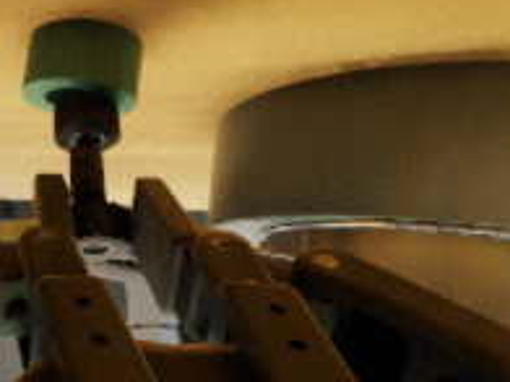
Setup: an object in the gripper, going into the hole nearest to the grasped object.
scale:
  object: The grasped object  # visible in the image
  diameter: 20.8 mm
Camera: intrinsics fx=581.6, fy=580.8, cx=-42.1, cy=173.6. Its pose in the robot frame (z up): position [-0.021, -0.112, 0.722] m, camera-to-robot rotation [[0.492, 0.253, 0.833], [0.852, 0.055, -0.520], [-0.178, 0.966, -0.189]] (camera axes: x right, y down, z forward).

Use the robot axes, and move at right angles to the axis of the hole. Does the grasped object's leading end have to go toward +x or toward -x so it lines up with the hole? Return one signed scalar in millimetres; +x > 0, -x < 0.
0.9

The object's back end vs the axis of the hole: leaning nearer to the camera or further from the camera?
Nearer

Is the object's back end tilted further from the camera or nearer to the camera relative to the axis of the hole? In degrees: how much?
16° nearer

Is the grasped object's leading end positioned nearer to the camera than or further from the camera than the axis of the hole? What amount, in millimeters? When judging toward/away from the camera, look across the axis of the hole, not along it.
Can't tell exactly from this view: somewhere between 7.0 mm nearer and 4.0 mm further. I'd look again from closer, or from another side.

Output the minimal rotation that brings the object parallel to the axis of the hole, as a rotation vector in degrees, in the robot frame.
[15, 12, 0]

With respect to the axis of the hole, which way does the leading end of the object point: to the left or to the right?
Left

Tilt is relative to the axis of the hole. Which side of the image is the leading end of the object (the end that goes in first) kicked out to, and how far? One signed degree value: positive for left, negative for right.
10°

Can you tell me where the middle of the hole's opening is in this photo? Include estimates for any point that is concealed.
(77, 100)

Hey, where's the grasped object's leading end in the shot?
(85, 110)

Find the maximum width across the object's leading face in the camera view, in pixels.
65

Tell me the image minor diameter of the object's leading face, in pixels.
36

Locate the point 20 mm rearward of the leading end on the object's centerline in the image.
(89, 163)

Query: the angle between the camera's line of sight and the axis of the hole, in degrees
70

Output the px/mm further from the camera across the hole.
1.0

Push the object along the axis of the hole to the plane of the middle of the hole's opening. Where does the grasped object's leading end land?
(86, 99)
